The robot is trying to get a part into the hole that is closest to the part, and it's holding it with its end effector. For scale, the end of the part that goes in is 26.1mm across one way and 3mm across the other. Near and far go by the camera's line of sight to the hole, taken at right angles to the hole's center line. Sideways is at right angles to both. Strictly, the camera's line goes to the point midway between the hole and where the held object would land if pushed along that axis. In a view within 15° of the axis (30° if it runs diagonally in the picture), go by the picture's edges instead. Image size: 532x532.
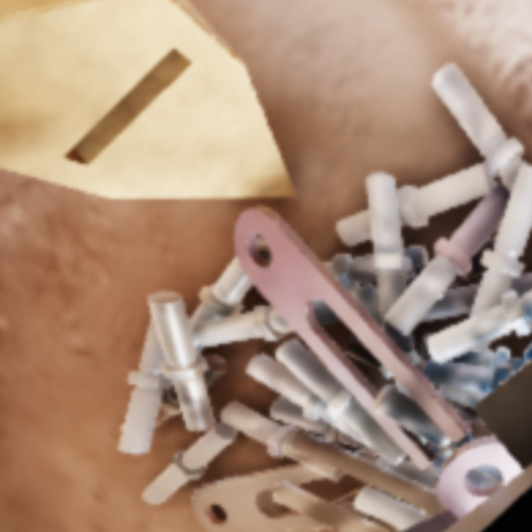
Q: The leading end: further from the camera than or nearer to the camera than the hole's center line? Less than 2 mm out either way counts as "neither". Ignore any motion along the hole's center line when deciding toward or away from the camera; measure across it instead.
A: Further
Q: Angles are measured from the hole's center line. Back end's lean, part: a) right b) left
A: a
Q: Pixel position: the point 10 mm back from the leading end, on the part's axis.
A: [484, 477]
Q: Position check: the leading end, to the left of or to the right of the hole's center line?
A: Right
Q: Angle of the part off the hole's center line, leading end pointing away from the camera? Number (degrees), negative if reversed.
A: -14.1
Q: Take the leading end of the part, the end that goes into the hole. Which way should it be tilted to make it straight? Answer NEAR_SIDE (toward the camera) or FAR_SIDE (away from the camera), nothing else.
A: FAR_SIDE
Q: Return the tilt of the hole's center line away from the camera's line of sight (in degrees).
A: 52.2 degrees
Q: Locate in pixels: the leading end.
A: [457, 451]
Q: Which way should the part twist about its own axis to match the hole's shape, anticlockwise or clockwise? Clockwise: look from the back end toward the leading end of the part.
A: Clockwise
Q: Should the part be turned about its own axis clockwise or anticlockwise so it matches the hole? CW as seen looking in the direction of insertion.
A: Clockwise
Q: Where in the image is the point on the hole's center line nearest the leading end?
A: [460, 463]
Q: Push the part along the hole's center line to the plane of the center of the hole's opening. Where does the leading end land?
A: [173, 146]
